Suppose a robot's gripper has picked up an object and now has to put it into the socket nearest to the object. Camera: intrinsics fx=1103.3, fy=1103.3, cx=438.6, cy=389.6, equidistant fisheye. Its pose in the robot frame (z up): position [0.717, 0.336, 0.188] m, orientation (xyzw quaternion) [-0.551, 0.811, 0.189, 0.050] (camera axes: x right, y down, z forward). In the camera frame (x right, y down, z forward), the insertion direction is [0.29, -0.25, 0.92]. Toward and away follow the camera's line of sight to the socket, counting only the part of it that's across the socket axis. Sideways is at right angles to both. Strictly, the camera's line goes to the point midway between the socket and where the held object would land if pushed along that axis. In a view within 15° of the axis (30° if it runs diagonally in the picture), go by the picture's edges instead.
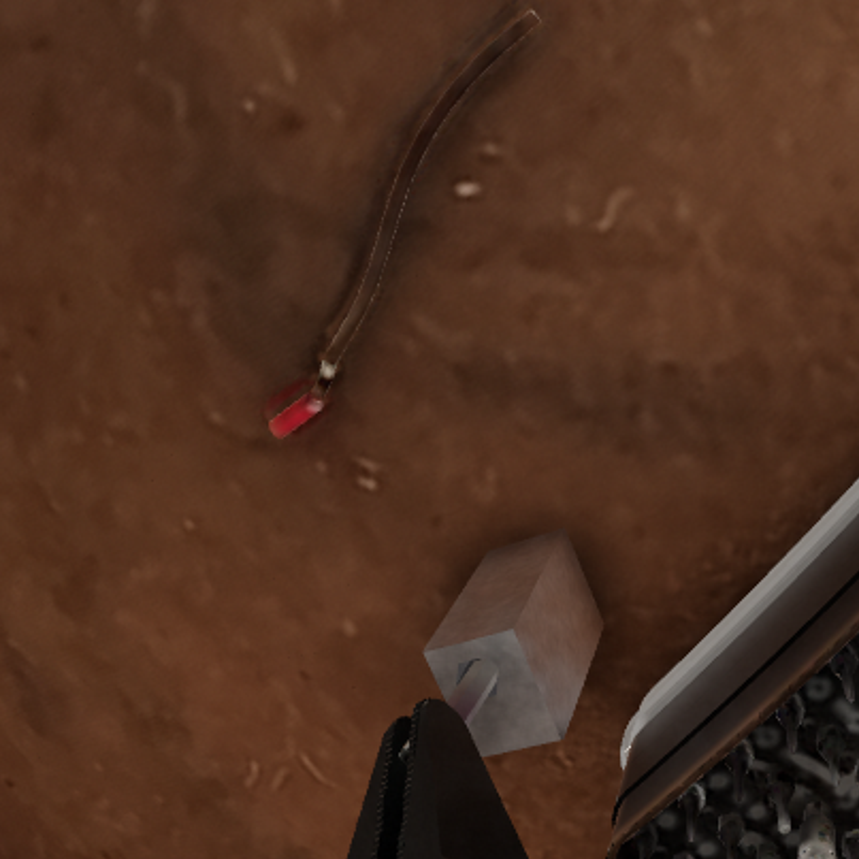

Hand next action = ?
Swing the object's rear end 3 deg right, pivoting on its leading end. Shift the object 4 mm farther from the camera. Then push it straight in.

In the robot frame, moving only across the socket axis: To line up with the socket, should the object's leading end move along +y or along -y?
+y

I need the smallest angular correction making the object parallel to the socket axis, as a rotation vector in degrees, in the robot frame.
[2, -2, 0]

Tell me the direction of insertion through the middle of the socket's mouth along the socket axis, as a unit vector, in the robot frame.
[0.00, 0.00, -1.00]

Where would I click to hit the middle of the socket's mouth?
(477, 679)

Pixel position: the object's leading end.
(485, 670)

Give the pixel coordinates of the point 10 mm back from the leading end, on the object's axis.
(465, 702)

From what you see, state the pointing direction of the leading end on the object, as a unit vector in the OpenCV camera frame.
[0.34, -0.23, 0.91]

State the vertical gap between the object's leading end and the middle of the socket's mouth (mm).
3

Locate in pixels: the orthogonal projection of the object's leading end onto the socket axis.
(472, 688)

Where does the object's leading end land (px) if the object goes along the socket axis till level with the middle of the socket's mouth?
(490, 661)
